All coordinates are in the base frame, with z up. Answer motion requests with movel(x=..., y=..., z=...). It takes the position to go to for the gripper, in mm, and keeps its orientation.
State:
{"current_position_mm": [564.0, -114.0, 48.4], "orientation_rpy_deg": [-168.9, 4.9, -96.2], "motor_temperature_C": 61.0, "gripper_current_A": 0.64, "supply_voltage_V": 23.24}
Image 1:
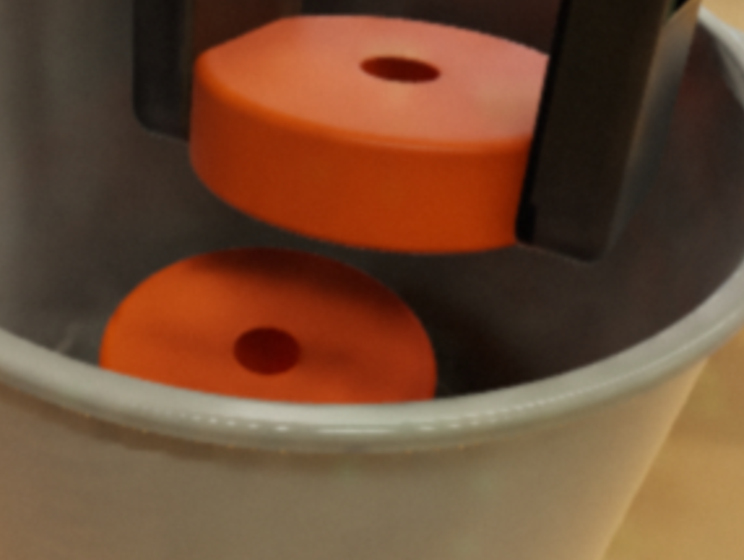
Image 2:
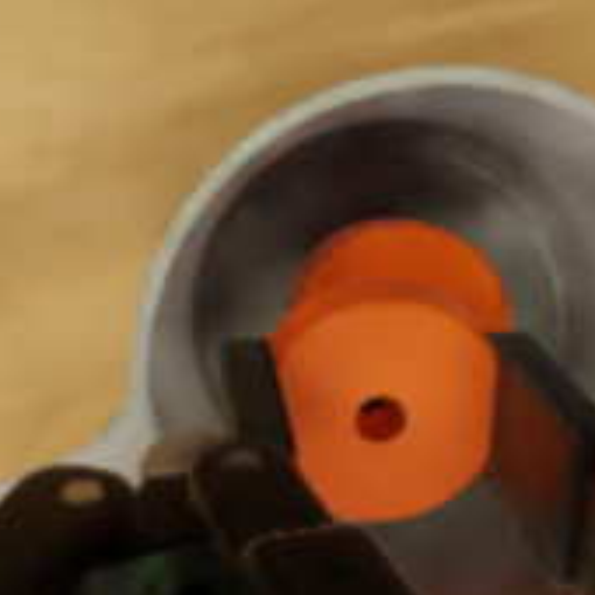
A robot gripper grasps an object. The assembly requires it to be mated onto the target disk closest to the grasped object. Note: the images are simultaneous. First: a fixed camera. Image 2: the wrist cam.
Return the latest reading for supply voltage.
23.24 V

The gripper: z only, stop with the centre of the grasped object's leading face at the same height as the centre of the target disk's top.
movel(x=564.0, y=-114.0, z=23.4)

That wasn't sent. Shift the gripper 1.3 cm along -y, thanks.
movel(x=564.0, y=-127.0, z=48.4)
